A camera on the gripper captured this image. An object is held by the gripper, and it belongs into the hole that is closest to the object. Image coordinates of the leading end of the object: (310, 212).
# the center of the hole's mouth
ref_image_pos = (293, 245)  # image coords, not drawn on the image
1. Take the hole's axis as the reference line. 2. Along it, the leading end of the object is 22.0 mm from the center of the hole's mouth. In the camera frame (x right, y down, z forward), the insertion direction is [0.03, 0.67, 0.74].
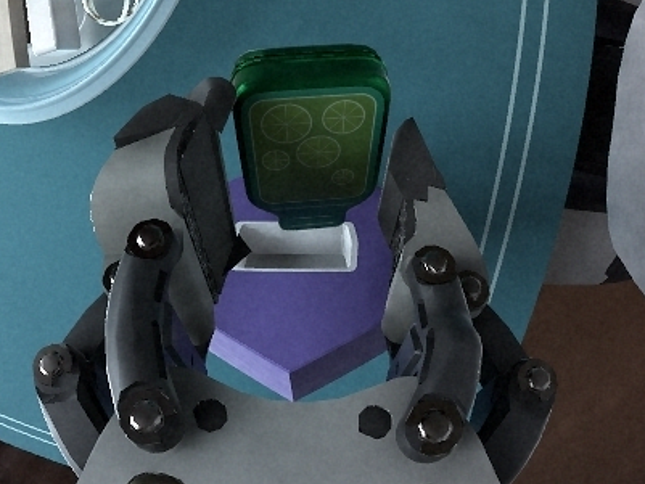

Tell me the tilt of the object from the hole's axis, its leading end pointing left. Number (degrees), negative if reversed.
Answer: 0
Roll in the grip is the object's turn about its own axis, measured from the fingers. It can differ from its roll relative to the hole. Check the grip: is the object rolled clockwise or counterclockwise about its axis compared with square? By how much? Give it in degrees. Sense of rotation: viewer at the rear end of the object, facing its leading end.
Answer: counterclockwise, 7°
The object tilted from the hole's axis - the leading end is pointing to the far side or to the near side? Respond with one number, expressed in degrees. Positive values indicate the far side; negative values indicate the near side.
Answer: 0
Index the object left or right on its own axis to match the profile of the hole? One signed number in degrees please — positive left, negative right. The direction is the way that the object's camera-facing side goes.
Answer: 6
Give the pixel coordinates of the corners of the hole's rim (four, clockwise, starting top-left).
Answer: (238, 223), (350, 224), (352, 268), (233, 267)
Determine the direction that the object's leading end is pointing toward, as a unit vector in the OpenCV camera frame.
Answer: [0.03, 0.66, 0.75]
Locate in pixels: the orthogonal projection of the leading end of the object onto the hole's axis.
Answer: (291, 212)
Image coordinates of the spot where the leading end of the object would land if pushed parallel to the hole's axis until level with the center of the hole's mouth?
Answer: (310, 245)
